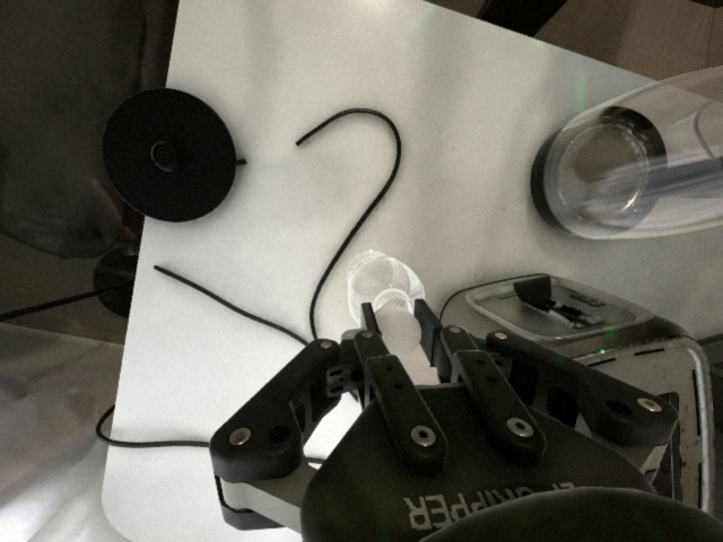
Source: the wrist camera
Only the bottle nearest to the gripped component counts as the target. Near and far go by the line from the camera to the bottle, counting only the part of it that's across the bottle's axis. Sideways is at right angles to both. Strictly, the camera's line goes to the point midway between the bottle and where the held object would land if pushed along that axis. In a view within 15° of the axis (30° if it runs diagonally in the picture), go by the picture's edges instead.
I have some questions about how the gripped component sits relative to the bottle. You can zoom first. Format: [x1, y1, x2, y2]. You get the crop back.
[340, 270, 460, 390]
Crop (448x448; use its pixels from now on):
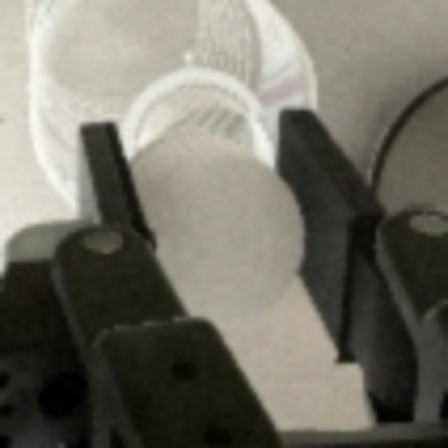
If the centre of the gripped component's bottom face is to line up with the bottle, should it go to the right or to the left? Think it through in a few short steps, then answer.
Leading end at (193, 211), bottle at (211, 169)
Gap along the axis ≈ 11.9 mm
Pushed straight on, it lands at (181, 188)
Its miss has a component of 35.9 px to the left
Scale that way ≈ 5.74 px/mm
Offset = 35.9 / 5.74 = 6.3 mm
=> right
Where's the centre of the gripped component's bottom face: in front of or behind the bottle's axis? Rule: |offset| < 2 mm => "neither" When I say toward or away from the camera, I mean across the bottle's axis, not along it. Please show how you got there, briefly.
Leading end at (193, 211), bottle at (211, 169)
Gap along the axis ≈ 11.9 mm
Pushed straight on, it lands at (181, 188)
Its miss has a component of 2.6 px away from the viewer
Scale that way ≈ 5.5 px/mm
Offset = 2.6 / 5.5 = 0.5 mm
=> neither
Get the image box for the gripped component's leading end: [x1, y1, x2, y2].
[109, 128, 275, 293]
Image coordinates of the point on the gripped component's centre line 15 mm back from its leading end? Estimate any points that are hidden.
(213, 237)
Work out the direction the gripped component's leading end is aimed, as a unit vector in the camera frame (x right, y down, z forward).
[-0.10, -0.07, 0.99]
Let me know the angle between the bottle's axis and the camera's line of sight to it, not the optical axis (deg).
20 deg
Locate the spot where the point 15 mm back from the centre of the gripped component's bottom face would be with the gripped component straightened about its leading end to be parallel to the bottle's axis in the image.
(210, 244)
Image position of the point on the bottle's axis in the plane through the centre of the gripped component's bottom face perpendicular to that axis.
(225, 190)
